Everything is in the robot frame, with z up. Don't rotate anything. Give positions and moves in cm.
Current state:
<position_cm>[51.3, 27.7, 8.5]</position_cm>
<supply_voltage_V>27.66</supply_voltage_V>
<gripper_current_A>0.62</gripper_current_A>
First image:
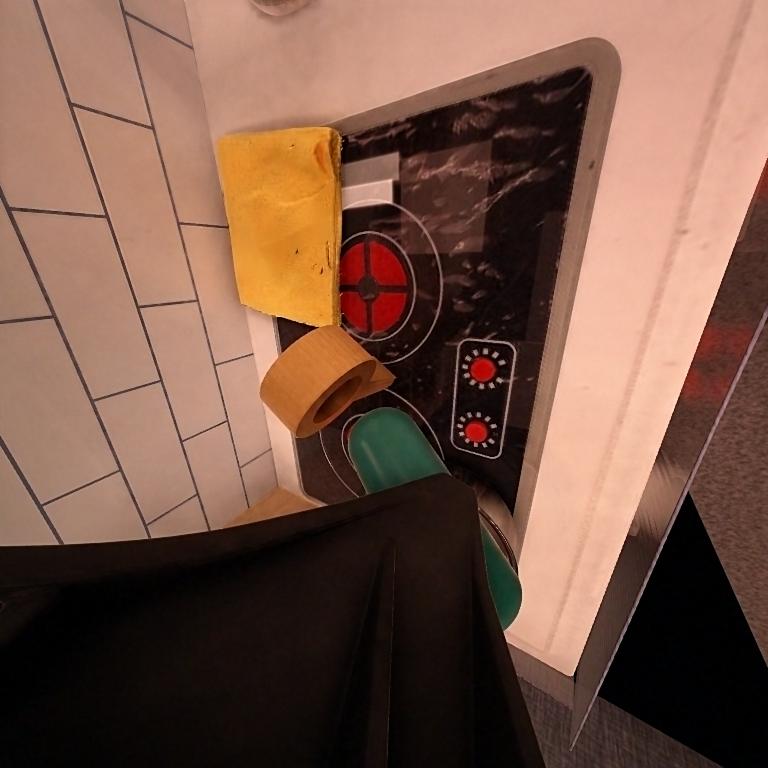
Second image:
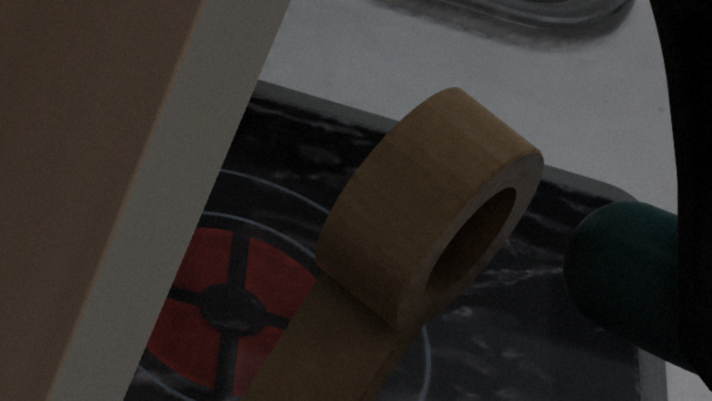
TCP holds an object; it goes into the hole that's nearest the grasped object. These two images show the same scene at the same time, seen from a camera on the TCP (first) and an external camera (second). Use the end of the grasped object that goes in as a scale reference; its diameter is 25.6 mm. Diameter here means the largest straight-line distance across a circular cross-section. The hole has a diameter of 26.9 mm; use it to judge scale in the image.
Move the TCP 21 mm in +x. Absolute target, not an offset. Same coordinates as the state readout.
[53.4, 27.7, 8.5]
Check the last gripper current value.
0.62 A
